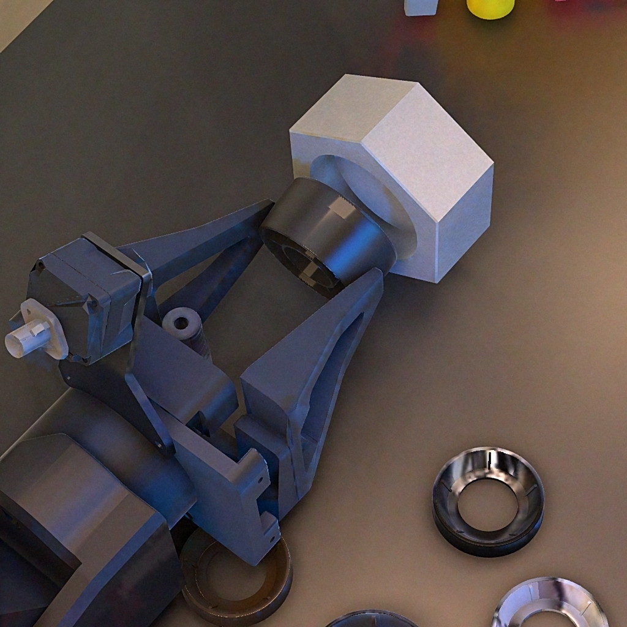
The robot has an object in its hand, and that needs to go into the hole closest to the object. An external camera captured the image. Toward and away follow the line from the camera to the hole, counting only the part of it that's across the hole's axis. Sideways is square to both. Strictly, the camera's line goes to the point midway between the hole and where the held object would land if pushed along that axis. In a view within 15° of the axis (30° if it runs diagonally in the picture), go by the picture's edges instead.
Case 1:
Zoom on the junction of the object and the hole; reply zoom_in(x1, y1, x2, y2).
zoom_in(250, 90, 470, 310)
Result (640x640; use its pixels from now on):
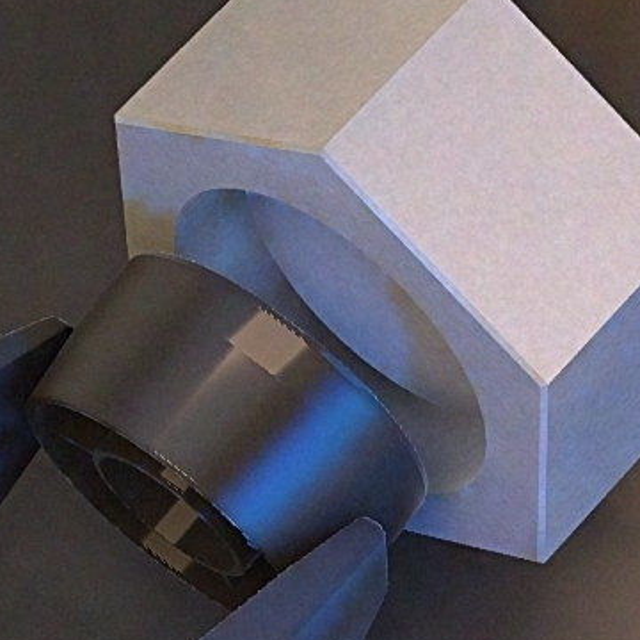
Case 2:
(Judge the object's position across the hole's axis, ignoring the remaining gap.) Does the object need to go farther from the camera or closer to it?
Closer to the camera, by 5 mm.
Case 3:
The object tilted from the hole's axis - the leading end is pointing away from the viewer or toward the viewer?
Toward
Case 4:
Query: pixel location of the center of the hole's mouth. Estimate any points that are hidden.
(327, 343)
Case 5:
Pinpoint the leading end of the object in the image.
(279, 376)
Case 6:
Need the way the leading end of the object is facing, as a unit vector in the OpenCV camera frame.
[0.62, -0.76, 0.21]
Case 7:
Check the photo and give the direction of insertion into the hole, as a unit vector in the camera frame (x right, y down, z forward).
[0.63, -0.67, 0.38]
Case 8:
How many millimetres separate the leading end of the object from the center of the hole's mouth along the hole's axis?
5 mm
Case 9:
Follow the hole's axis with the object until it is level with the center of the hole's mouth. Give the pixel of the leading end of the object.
(305, 349)
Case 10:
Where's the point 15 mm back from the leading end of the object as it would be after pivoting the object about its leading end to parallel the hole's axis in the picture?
(203, 457)
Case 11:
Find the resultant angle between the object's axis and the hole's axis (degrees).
11
